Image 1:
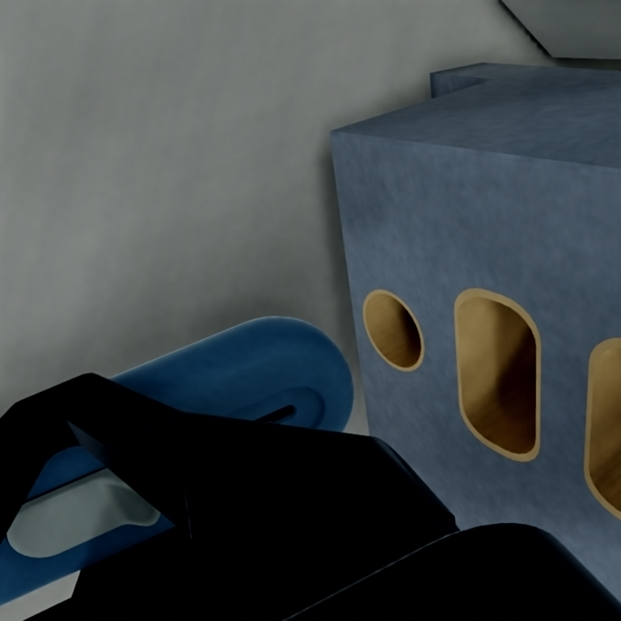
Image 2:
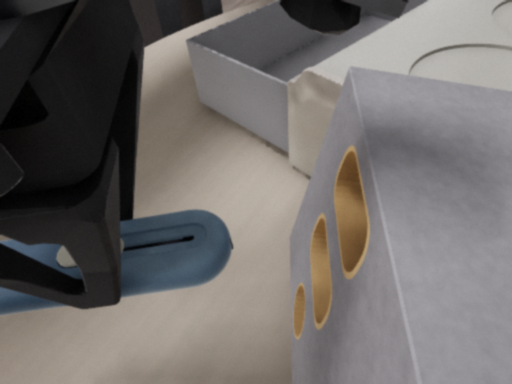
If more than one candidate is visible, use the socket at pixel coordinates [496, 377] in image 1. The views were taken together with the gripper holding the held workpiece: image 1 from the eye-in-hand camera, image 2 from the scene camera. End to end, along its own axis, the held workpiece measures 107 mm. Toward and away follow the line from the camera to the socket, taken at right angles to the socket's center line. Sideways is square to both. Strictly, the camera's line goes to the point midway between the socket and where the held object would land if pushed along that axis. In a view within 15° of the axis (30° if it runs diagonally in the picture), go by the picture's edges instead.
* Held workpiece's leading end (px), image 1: (347, 366)
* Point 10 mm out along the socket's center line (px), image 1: (463, 398)
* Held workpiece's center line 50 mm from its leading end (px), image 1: (89, 477)
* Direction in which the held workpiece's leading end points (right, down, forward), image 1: [0.91, -0.37, 0.18]
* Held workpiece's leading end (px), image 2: (231, 240)
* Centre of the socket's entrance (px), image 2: (319, 268)
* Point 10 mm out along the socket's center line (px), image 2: (290, 264)
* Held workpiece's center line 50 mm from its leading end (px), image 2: (102, 261)
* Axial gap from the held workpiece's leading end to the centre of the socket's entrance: 30.3 mm
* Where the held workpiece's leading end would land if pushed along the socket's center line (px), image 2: (310, 250)
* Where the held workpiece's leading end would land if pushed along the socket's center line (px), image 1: (457, 306)

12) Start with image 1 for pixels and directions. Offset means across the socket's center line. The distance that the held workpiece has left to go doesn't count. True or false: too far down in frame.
False

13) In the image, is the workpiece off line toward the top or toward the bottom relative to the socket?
Toward the top

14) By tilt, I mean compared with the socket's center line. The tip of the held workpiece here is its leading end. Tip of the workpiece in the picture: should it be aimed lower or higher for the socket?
higher

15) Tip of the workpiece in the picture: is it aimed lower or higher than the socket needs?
lower

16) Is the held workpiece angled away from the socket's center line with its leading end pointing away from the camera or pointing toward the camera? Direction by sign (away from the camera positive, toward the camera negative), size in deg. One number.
-18

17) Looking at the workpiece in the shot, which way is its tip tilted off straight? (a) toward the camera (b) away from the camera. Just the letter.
a
